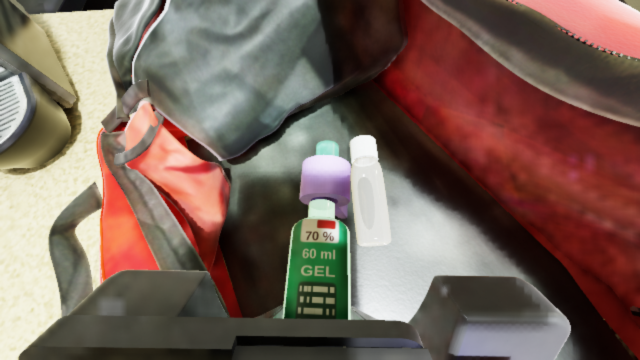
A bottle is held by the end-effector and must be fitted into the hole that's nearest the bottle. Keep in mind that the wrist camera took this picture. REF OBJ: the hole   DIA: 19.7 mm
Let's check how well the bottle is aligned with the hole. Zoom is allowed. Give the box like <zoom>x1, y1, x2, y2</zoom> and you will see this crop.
<zoom>230, 170, 390, 330</zoom>
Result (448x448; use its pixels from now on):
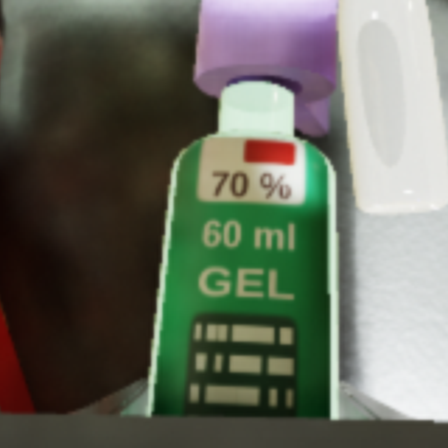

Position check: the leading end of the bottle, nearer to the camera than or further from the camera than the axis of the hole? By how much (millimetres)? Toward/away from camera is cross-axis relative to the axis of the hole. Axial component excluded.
Unclear from this view: somewhere between 1.0 mm nearer and 10.0 mm further. A closer look or another angle would help.

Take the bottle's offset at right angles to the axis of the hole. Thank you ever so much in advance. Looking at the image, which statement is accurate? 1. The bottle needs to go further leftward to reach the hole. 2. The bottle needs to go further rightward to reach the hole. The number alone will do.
2

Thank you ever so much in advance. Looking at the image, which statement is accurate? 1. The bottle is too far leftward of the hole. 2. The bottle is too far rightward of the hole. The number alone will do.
1

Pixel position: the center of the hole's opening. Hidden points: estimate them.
[264, 86]

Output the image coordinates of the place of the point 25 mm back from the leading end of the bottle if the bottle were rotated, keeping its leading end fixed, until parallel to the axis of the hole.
[252, 195]

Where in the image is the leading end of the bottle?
[257, 98]

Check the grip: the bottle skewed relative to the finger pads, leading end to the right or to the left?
Right

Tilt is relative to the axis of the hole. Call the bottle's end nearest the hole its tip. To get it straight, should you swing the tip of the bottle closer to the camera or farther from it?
closer

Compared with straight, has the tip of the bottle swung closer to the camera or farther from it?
farther

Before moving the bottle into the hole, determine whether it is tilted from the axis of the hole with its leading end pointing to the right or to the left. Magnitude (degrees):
0°

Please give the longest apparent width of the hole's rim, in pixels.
77

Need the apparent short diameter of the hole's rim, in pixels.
23

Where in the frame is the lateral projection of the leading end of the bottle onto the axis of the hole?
[264, 94]

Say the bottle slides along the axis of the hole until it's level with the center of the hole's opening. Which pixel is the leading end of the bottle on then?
[257, 90]

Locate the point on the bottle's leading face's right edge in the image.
[293, 99]
